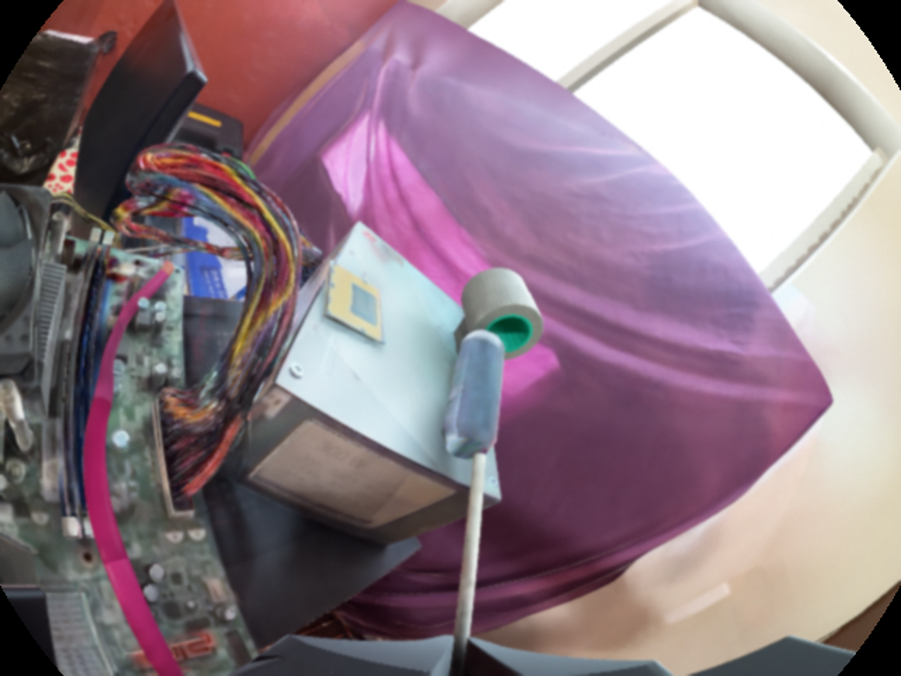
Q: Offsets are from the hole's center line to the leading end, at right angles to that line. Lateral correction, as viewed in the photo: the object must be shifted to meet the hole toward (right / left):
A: Right
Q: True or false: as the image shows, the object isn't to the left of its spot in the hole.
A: False
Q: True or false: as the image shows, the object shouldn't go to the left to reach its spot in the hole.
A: True
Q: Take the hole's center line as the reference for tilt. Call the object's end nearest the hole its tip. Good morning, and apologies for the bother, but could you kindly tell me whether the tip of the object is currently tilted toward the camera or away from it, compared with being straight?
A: Away
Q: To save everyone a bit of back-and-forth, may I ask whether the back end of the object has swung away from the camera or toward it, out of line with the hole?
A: Toward
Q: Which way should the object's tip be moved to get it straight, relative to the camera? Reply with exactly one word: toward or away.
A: toward
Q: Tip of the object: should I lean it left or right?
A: Left.
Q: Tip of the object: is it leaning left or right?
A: Right.
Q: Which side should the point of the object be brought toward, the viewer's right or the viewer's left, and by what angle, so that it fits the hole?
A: The viewer's left, 14°
